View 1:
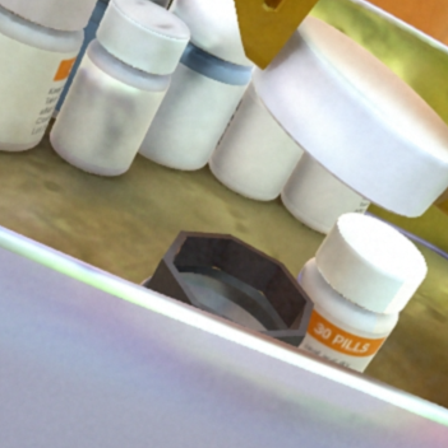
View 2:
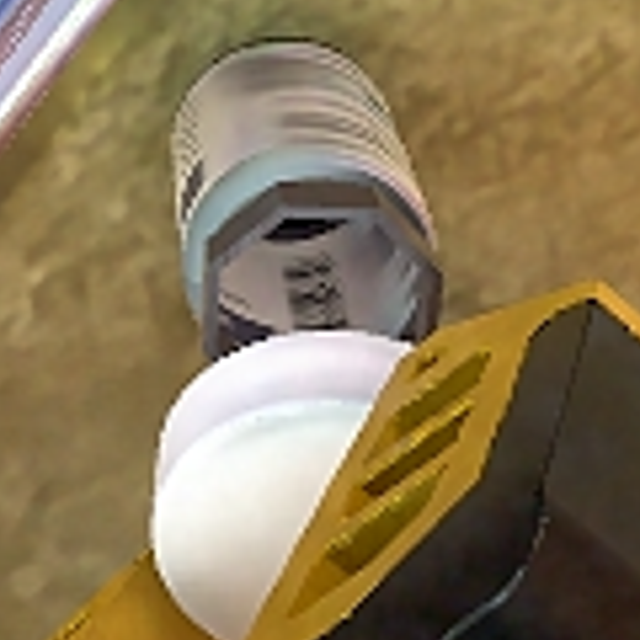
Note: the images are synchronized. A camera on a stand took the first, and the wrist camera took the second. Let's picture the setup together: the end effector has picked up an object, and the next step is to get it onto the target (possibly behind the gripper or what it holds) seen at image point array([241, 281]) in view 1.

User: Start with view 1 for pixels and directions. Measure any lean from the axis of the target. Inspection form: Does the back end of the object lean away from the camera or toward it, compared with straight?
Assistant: The back end leans 4° away from the camera.

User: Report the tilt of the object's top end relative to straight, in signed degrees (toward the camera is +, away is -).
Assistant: -4°

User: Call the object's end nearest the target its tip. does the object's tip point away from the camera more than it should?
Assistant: no

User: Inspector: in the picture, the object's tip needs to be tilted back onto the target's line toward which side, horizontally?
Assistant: Right

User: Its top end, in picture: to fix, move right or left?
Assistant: left

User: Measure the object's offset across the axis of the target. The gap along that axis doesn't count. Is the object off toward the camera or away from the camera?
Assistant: toward the camera

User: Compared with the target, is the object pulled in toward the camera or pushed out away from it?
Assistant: Pulled in

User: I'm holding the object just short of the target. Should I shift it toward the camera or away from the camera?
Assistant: I should shift it away from the camera.

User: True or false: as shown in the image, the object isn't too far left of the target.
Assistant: True
